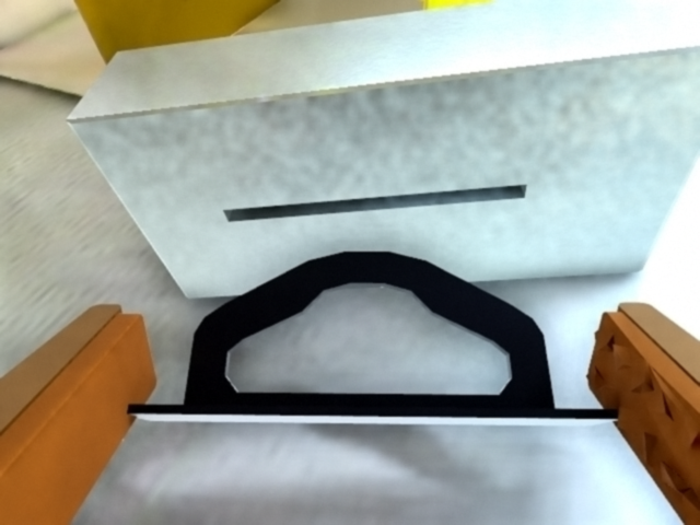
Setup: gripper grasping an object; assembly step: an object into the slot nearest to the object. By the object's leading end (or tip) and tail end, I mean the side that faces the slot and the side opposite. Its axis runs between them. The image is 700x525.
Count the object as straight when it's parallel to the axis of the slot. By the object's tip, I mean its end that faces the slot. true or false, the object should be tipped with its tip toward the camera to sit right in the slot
false

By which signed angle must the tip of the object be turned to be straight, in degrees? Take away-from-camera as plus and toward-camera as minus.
+17°

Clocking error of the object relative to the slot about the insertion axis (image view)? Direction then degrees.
CW 7 deg

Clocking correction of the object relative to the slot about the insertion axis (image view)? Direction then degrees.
CCW 7 deg
